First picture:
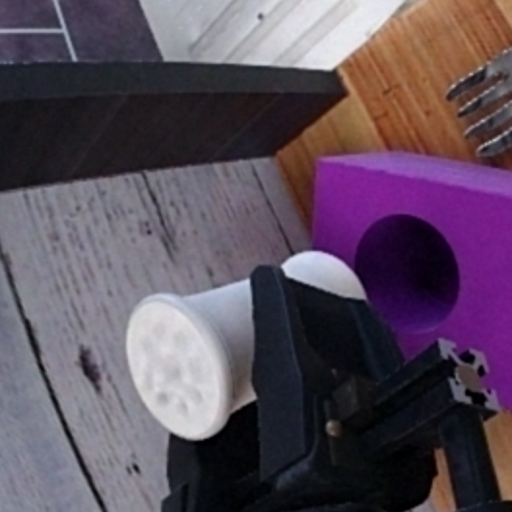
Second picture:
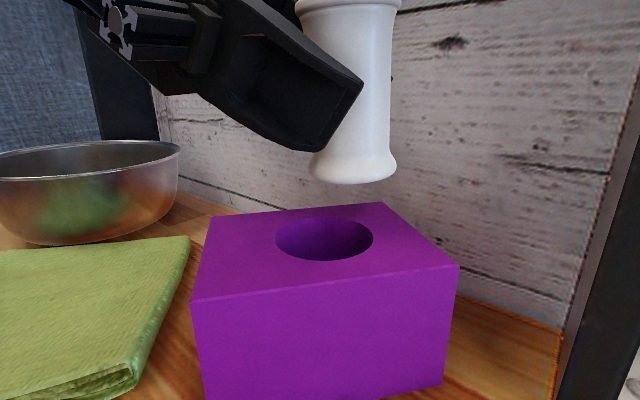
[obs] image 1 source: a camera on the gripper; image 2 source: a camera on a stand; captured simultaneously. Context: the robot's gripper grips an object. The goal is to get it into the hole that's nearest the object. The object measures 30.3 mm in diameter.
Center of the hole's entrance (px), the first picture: (404, 275)
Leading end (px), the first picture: (321, 308)
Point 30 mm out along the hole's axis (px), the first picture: (334, 303)
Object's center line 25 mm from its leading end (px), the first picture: (256, 335)
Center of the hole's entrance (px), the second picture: (323, 235)
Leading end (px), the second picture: (351, 170)
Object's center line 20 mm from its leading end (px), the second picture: (349, 111)
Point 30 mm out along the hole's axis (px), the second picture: (323, 146)
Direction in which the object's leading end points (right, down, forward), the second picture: [0.06, 0.93, 0.37]
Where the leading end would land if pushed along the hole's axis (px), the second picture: (350, 223)
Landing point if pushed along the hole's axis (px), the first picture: (366, 290)
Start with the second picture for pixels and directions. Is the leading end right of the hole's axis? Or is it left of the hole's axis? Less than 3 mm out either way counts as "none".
Right
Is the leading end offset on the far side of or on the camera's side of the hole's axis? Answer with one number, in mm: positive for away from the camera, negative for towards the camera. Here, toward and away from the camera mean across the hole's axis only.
11
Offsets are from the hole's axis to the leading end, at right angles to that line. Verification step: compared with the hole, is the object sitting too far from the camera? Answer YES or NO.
YES
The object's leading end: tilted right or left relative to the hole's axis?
Right
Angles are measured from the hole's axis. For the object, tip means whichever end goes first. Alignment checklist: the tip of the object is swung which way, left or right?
right
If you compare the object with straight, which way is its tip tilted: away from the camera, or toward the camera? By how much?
Away from the camera, 2.5 degrees
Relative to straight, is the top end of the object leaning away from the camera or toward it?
It leans 2.5 degrees toward the camera.
